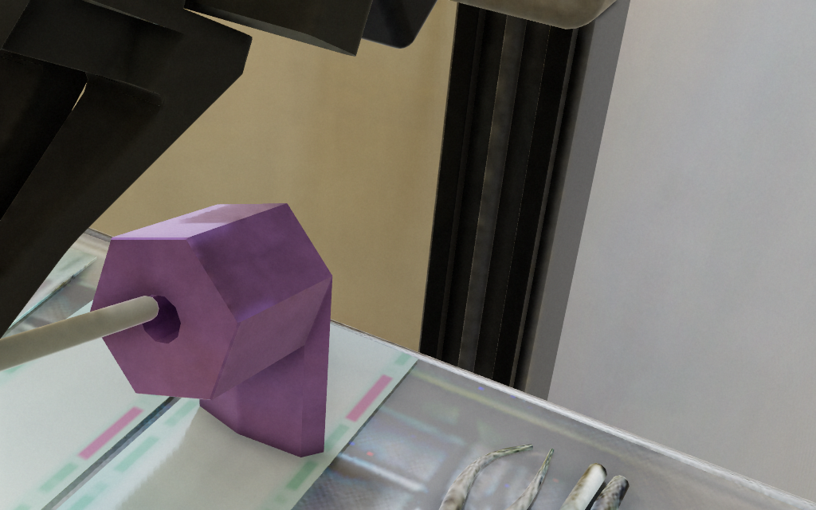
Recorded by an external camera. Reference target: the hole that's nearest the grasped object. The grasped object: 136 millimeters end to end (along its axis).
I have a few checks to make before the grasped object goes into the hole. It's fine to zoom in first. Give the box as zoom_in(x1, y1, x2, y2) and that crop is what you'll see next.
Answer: zoom_in(30, 210, 240, 420)
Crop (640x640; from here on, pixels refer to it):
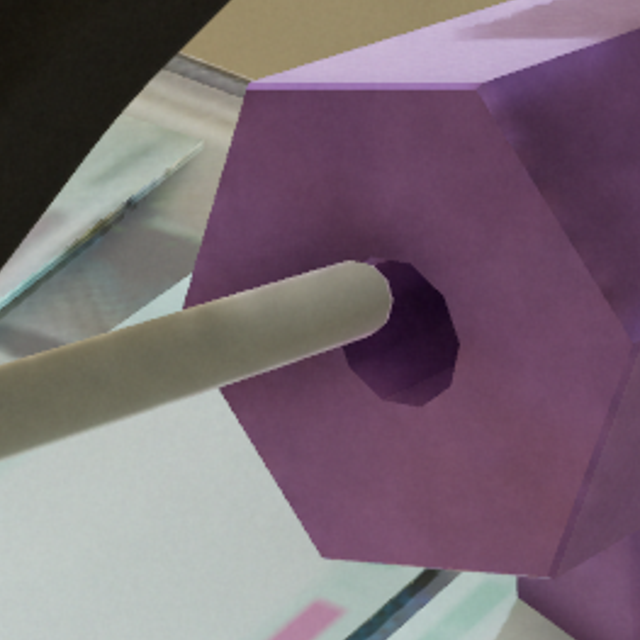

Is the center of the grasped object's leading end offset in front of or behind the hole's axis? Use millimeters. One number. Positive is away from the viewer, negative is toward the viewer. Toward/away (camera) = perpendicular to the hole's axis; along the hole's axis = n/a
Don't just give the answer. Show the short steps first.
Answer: Leading end at (367, 295), hole at (396, 332)
Gap along the axis ≈ 4.8 mm
Pushed straight in, it lands at (411, 276)
Its miss has a component of 37.1 px toward the viewer
Scale that way ≈ 10.67 px/mm
Offset = 37.1 / 10.67 = 3.5 mm
Answer: -3.5

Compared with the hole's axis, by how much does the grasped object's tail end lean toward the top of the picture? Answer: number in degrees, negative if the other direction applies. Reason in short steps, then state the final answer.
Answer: Leading end at (367, 295)
20 mm back along its center line: (153, 363)
If it were straight, that would be at (161, 382)
The difference has a component of 20.1 px toward the top of the picture
At about 15.79 px/mm, that's 20.1 / 15.79 = 1.3 mm
Its tail end leans asin(1.3 / 20) = 4° that way, so its leading end points toward the bottom of the picture
Answer: 4

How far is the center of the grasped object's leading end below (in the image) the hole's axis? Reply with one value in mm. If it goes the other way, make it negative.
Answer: -3.2
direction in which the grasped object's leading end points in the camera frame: [0.45, -0.17, 0.88]
